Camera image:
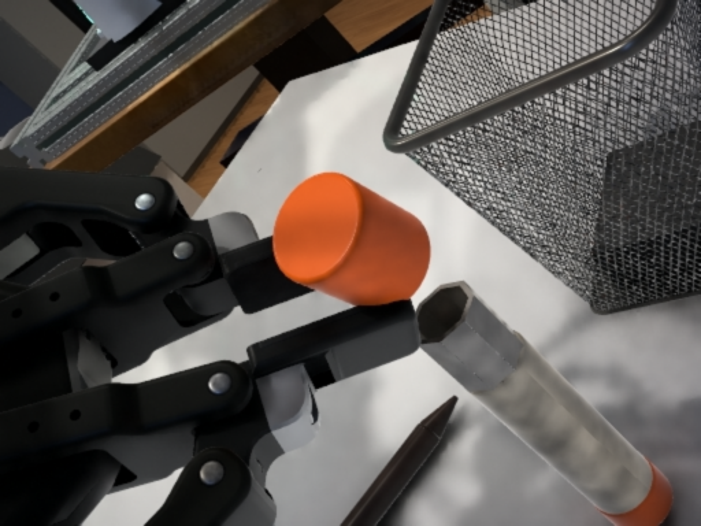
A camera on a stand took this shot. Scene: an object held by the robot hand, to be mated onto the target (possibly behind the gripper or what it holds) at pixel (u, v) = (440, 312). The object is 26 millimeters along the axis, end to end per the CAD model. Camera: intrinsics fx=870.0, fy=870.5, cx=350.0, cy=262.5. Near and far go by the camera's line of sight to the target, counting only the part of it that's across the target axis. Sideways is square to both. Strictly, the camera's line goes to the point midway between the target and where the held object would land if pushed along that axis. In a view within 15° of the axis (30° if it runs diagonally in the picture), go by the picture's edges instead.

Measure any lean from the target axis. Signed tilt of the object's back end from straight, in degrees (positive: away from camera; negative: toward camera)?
-23°
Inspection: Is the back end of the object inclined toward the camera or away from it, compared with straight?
The back end is inclined 23° toward the camera.
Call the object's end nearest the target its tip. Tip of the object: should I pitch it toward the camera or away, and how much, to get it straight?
Toward, 23°
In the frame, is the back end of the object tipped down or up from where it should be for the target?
down
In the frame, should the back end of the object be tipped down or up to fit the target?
up
